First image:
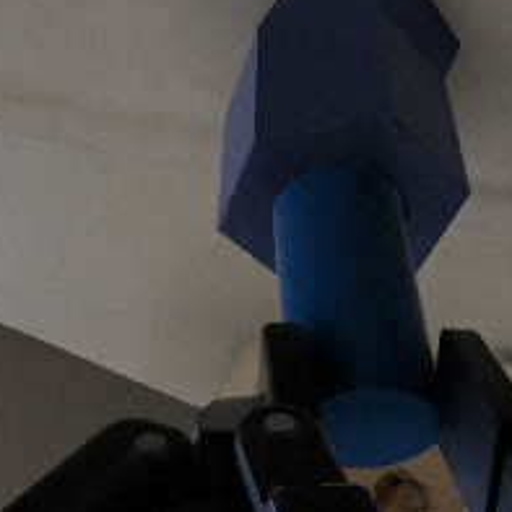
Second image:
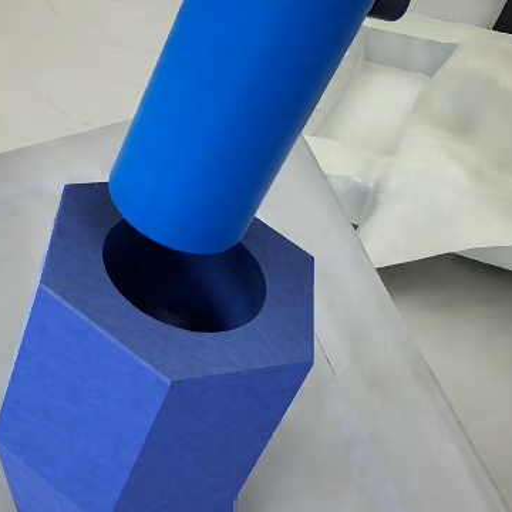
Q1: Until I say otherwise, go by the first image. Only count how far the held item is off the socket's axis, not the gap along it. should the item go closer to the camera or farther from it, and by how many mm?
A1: farther from the camera, 10 mm
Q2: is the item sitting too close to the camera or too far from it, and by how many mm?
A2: too close to the camera, 10 mm
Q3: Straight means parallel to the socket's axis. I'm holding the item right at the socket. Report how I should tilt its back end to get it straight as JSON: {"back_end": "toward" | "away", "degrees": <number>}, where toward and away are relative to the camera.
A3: {"back_end": "toward", "degrees": 2}
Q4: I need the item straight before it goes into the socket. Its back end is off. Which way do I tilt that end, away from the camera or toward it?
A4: Toward the camera.
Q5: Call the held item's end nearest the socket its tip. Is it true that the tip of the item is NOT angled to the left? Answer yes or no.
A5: no
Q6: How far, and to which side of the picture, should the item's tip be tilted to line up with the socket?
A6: 3° to the right
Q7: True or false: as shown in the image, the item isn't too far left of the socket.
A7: False
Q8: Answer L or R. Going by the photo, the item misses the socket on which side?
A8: L
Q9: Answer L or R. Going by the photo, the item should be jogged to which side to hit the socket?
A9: R
